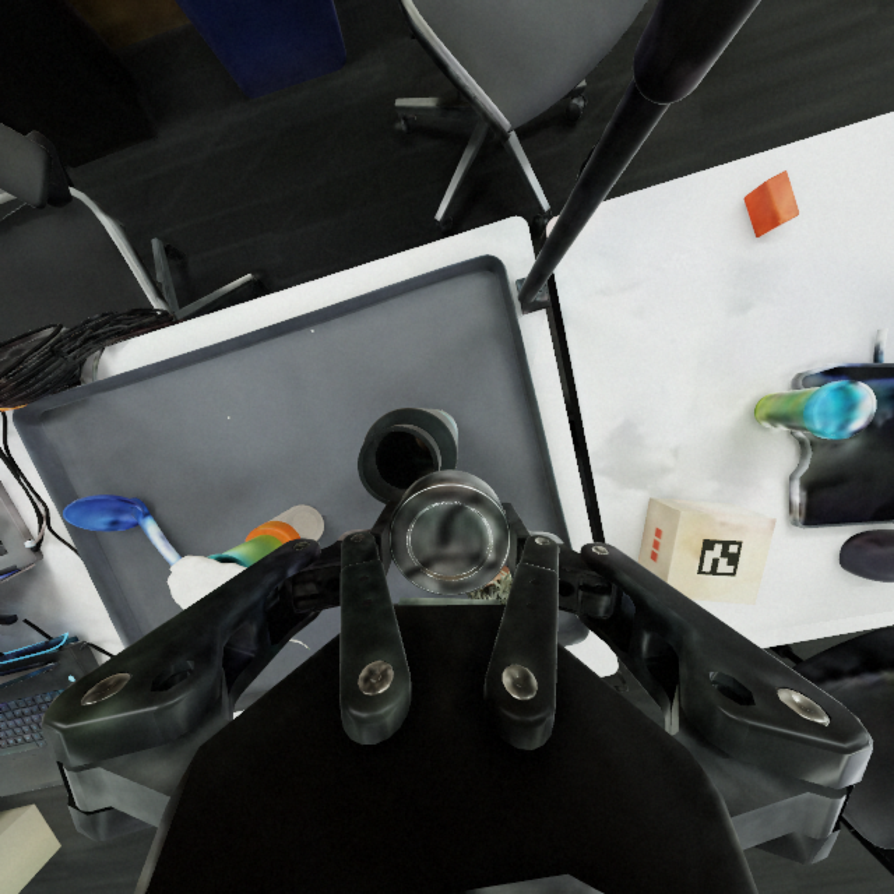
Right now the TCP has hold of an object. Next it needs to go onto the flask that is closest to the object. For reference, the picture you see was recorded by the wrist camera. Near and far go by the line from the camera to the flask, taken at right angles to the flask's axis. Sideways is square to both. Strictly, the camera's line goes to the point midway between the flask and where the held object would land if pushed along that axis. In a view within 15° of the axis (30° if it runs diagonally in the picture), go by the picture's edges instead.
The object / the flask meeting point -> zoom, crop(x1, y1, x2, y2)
crop(240, 300, 590, 650)
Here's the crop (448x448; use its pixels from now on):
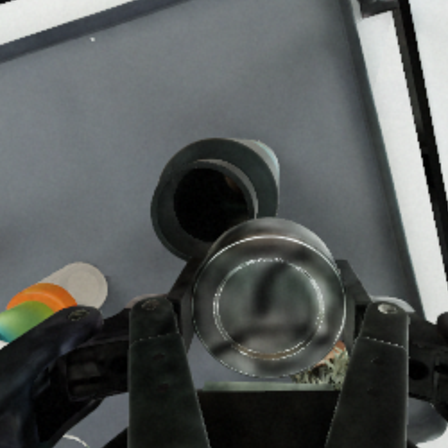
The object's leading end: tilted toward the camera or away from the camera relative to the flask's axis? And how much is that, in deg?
Toward, 1.4°
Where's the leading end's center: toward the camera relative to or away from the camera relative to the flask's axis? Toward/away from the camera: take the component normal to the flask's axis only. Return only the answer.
Away
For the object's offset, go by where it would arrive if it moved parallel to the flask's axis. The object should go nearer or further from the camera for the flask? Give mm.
Nearer, 10.8 mm.
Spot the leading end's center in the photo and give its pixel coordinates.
[268, 282]
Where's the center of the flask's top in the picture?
[202, 214]
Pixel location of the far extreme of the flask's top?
[183, 260]
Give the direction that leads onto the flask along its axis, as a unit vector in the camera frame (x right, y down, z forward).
[0.04, -0.14, 0.99]
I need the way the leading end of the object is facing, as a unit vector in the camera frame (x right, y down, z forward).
[0.02, -0.18, 0.98]
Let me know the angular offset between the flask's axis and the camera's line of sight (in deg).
17.9°
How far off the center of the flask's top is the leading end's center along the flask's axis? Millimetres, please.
Hard to tell at this size: about 14 to 31 mm. A closer look would settle it.
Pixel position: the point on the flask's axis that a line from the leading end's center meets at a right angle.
[192, 223]
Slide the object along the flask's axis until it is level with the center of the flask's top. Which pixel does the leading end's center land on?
[269, 267]
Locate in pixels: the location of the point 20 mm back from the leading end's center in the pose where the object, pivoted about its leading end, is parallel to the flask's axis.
[267, 305]
